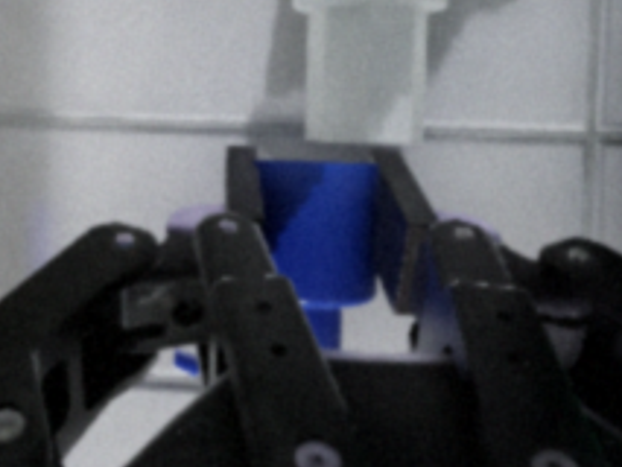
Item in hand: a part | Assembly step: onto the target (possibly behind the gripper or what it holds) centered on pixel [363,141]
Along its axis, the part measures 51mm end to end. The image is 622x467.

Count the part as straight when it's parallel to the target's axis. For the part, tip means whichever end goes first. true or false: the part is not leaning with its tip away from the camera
false

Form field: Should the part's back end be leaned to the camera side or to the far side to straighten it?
The back end should be leaned 4.5° to the far side.

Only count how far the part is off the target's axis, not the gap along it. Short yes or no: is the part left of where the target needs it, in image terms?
Yes
